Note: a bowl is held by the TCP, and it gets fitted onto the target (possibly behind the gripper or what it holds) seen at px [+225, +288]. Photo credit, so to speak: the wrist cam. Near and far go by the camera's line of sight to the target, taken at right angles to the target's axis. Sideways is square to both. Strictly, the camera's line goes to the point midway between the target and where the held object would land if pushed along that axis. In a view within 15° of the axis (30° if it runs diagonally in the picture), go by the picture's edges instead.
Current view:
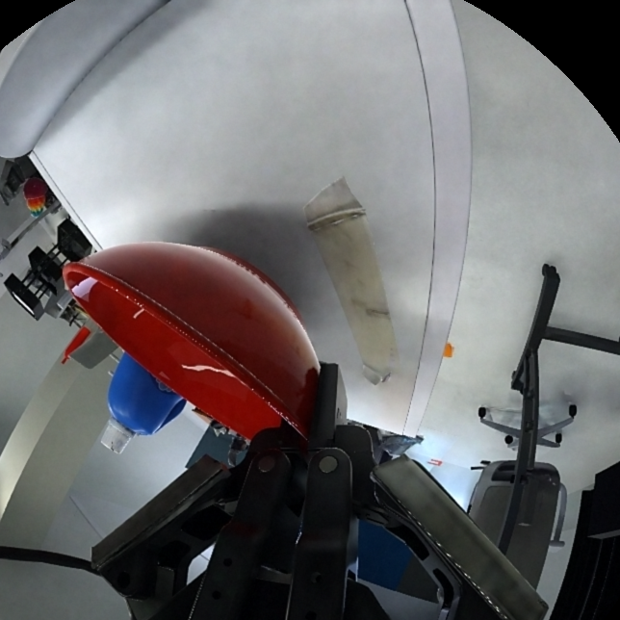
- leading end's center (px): [238, 308]
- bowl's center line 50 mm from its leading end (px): [184, 379]
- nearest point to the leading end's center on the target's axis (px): [213, 303]
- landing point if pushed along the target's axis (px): [249, 292]
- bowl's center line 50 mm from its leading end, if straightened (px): [188, 381]
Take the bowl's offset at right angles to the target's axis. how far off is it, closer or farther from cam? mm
closer, 12.7 mm
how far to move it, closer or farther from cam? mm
farther, 12.7 mm
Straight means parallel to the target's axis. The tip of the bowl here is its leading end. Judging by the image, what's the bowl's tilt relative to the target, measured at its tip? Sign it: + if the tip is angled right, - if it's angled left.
3°
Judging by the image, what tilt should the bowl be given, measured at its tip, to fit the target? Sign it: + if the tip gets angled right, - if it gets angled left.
-3°
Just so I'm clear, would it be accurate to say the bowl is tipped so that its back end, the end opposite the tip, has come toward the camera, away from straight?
No
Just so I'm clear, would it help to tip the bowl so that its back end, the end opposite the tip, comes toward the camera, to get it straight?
Yes
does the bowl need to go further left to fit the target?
yes
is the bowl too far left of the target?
no
